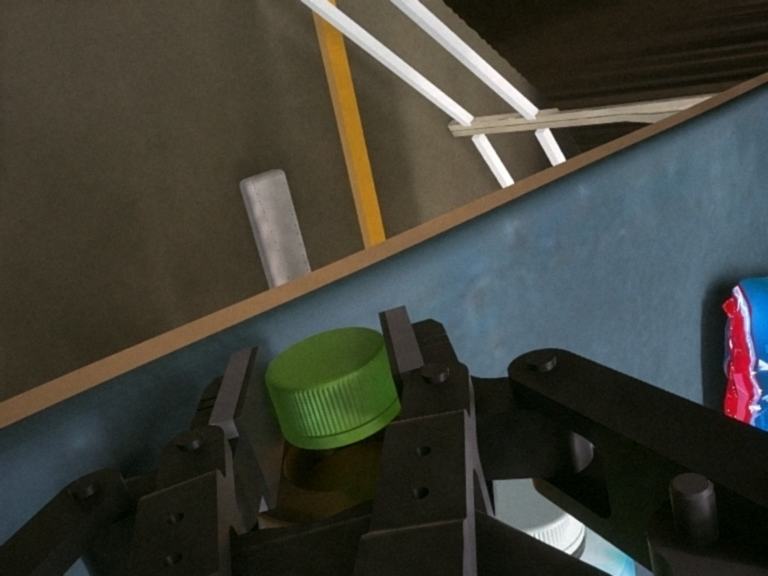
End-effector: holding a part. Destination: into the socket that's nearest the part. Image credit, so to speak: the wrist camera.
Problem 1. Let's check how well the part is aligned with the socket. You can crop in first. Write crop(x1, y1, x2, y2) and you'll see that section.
crop(250, 300, 490, 540)
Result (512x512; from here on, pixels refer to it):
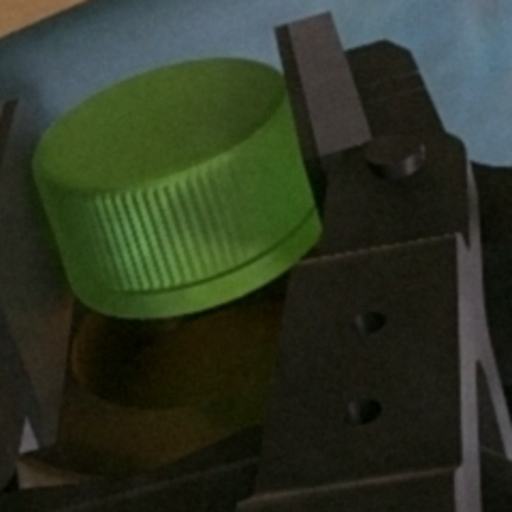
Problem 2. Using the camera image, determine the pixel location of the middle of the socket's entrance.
(207, 315)
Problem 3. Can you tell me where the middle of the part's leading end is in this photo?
(199, 238)
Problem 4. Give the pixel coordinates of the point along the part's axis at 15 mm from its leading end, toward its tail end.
(161, 122)
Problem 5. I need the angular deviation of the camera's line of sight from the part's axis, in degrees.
62 degrees
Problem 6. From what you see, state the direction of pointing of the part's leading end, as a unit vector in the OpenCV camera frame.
[0.26, 0.90, 0.34]
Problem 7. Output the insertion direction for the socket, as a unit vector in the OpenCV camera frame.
[0.25, 0.90, 0.35]
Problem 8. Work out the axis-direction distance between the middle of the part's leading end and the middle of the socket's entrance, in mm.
5.6 mm
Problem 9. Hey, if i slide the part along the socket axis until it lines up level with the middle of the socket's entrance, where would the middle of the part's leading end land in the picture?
(213, 279)
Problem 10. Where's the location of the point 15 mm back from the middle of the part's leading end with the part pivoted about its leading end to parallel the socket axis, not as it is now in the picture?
(162, 122)
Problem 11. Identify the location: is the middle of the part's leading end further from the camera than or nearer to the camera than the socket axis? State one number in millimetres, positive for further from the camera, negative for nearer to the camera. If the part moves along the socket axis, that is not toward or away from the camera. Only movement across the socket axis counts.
6.7
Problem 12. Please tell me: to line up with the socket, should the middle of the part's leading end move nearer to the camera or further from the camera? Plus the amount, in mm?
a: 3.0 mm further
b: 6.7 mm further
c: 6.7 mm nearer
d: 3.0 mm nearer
c
